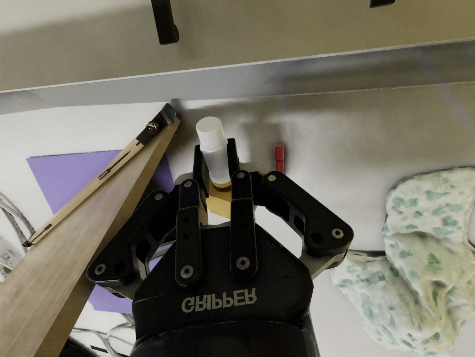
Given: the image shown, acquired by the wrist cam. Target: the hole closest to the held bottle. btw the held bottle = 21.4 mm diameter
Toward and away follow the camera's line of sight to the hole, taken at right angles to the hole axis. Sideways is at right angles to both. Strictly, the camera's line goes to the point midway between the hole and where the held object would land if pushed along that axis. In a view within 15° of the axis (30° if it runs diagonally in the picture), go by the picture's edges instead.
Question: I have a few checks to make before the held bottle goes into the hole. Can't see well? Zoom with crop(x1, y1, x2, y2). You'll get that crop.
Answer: crop(140, 90, 270, 220)
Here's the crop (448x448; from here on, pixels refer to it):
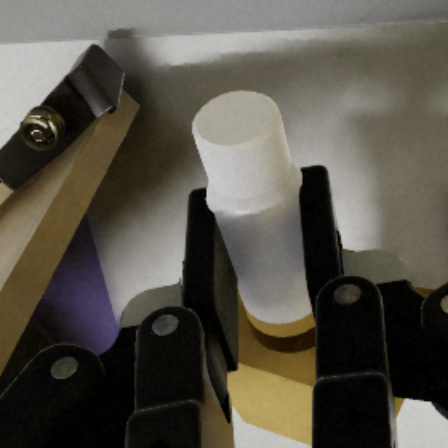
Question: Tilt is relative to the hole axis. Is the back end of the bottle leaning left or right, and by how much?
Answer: Right, 7°
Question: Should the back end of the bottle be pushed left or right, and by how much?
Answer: Left, 7°
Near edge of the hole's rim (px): (317, 345)
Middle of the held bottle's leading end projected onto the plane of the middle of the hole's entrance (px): (291, 309)
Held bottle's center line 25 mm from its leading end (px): (270, 243)
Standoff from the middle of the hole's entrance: 1.7 mm
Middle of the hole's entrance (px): (297, 307)
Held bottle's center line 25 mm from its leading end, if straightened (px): (256, 246)
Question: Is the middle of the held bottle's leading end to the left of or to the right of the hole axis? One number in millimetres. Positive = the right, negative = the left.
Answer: -1.7
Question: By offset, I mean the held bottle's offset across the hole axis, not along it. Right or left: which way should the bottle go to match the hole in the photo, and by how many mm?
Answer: Right, 1.7 mm
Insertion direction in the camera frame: [0.25, 0.55, 0.80]
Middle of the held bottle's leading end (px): (289, 306)
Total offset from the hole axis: 1.8 mm
